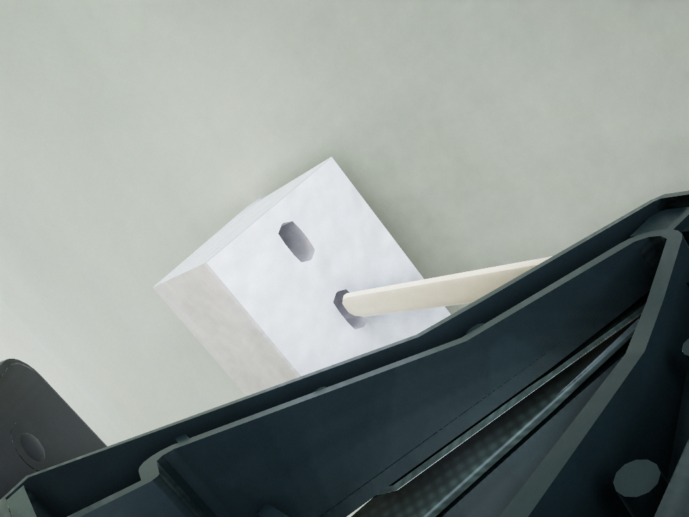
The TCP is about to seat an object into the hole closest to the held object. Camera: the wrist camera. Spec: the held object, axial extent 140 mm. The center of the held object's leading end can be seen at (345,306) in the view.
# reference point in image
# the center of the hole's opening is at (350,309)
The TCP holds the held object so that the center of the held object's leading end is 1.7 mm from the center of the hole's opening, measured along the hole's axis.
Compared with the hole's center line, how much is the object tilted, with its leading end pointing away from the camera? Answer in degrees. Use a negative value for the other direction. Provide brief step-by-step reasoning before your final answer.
If it were straight, the object would be seen about 28° from end-on
It's seen about 39° from end-on
Its tail end leans 39 - 28 = 11° away from the camera, so its leading end points toward the camera
=> -11

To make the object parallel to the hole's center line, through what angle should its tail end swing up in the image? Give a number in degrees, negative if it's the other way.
0

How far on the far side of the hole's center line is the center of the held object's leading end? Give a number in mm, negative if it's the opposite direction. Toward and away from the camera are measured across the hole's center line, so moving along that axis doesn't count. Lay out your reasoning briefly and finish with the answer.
Leading end at (345,306), hole at (350,309)
Gap along the axis ≈ 1.7 mm
Pushed straight in, it lands at (342,307)
Its miss has a component of 8.3 px toward the camera
Scale that way ≈ 4.43 px/mm
Offset = 8.3 / 4.43 = 1.9 mm
=> -1.9

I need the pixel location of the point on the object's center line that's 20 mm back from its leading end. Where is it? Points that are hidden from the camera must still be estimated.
(416,295)

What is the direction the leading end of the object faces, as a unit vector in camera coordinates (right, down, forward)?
[-0.61, 0.15, 0.77]
